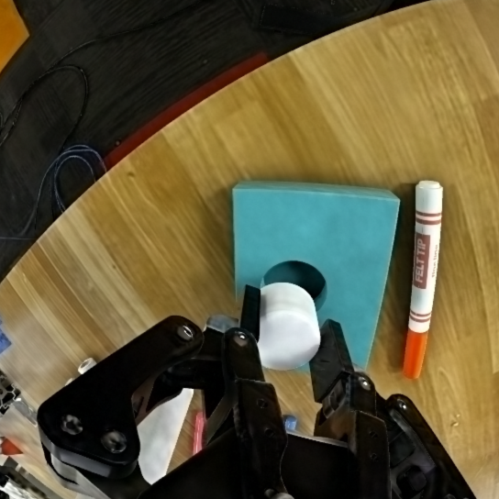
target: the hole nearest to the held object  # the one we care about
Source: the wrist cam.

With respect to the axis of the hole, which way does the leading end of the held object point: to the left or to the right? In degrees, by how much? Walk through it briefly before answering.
Leading end at (281, 312)
20 mm back along its center line: (282, 336)
If it were straight, that would be at (278, 336)
The difference has a component of 4.3 px to the right
At about 2.2 px/mm, that's 4.3 / 2.2 = 2.0 mm
Its tail end leans asin(2.0 / 20) = 6° that way, so its leading end points to the left
Answer: 6° left
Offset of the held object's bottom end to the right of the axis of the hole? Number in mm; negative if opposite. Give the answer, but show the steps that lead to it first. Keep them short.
Leading end at (281, 312), hole at (293, 291)
Gap along the axis ≈ 15.9 mm
Pushed straight in, it lands at (283, 296)
Its miss has a component of 9.8 px to the left
Scale that way ≈ 1.84 px/mm
Offset = 9.8 / 1.84 = 5.3 mm
Answer: -5.3
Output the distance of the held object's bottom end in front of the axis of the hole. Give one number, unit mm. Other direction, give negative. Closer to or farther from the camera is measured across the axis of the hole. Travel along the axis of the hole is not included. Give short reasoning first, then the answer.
Leading end at (281, 312), hole at (293, 291)
Gap along the axis ≈ 15.9 mm
Pushed straight in, it lands at (283, 296)
Its miss has a component of 5.9 px away from the viewer
Scale that way ≈ 1.59 px/mm
Offset = 5.9 / 1.59 = 3.7 mm
Answer: -3.7
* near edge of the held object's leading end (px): (283, 282)
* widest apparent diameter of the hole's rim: 67 px
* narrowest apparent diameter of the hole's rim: 58 px
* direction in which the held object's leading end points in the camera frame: [-0.01, -0.51, 0.86]
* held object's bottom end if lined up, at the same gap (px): (292, 307)
